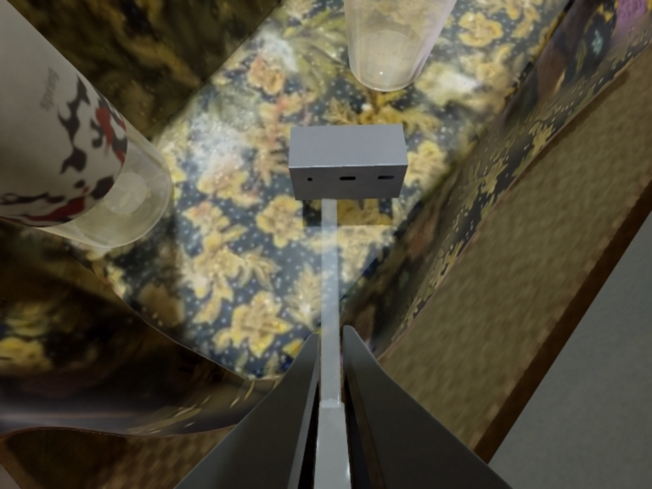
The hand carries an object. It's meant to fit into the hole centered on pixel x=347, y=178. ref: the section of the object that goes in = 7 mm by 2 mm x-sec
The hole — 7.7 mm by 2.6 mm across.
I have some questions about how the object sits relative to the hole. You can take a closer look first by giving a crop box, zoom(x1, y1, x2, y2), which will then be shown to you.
zoom(270, 150, 370, 250)
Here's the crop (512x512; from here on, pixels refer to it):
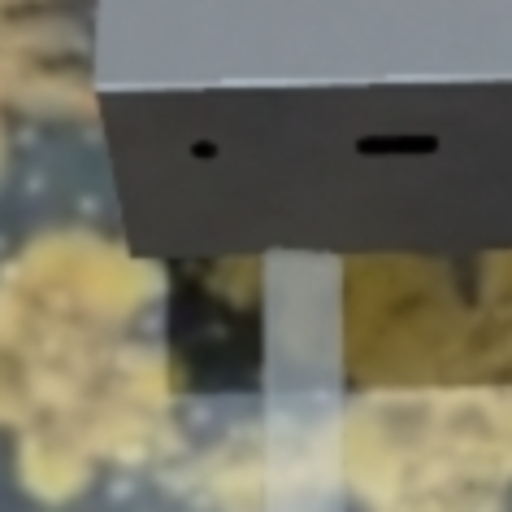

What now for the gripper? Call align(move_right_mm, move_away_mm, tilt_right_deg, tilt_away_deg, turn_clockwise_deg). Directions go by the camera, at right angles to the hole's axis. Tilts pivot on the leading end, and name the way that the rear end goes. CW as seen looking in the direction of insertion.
align(9.0, 0.2, 0, 0, -11)
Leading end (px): (302, 253)
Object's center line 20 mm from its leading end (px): (304, 451)
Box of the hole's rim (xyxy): [356, 135, 438, 155]
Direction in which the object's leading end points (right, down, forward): [-0.01, -0.89, 0.45]
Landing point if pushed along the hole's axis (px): (301, 147)
